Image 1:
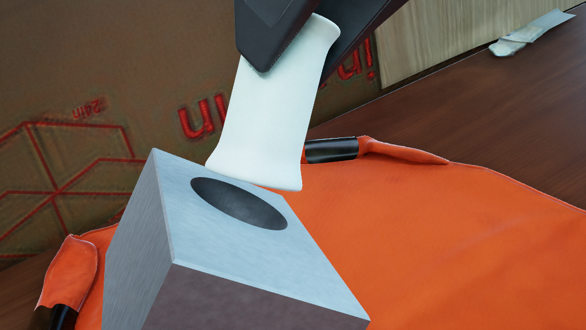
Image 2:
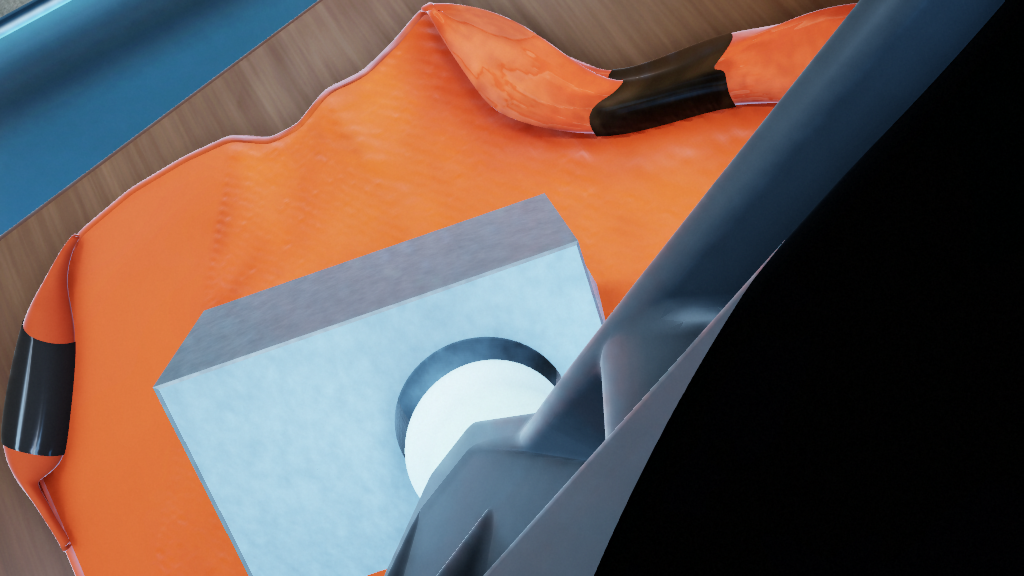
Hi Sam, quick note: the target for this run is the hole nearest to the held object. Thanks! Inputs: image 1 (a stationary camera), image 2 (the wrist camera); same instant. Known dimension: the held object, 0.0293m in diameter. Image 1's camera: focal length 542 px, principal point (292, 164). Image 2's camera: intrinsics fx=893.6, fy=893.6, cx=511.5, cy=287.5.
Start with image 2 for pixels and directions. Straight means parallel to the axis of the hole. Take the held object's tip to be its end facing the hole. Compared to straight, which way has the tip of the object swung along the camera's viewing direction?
Away from the camera

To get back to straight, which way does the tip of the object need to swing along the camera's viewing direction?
Toward the camera

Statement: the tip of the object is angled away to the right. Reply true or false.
false

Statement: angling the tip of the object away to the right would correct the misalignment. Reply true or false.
true

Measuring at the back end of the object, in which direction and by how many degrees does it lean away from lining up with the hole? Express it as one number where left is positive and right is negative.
-11°

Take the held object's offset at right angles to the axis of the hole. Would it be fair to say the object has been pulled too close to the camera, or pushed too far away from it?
pushed
